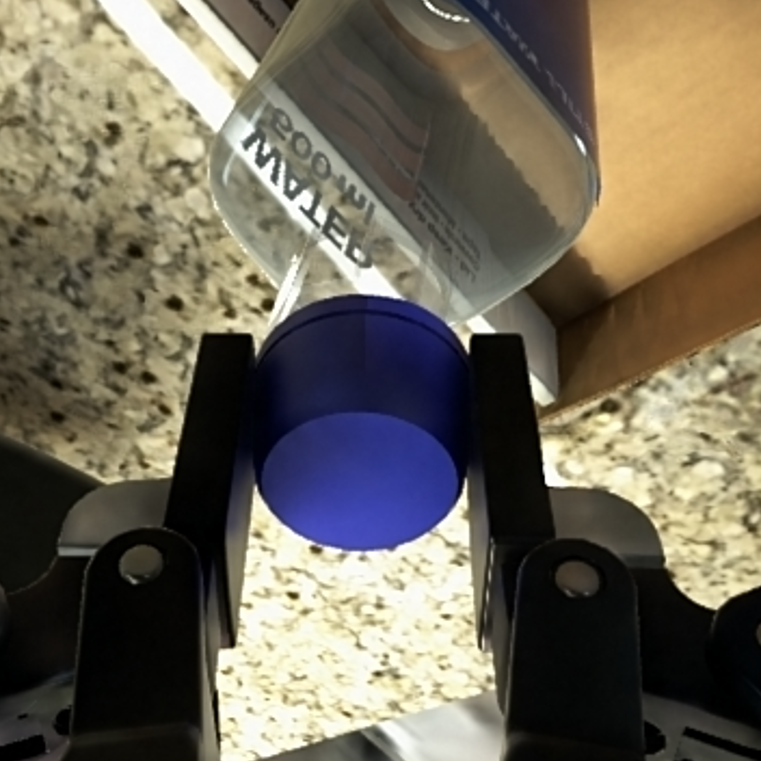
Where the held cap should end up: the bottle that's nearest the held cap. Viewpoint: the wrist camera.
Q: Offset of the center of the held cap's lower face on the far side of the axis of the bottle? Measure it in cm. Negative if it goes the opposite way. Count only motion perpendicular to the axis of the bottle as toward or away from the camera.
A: +0.1
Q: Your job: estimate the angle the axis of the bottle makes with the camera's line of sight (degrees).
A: 40°
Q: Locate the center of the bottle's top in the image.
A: (350, 348)
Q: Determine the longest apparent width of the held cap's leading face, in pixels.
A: 218 px
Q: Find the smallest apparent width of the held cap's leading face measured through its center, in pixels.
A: 168 px
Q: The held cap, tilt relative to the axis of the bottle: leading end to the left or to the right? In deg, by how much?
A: left, 7°
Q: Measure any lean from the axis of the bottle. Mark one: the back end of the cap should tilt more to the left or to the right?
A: left
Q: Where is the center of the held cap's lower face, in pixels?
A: (362, 378)
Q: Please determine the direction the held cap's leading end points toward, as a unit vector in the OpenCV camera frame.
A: [0.06, -0.58, 0.81]
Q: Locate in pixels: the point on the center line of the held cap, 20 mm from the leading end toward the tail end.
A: (358, 477)
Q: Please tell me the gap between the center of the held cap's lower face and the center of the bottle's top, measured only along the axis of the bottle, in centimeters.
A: 0.4 cm
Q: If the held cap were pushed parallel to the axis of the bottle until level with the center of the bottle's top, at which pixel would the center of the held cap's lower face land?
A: (366, 360)
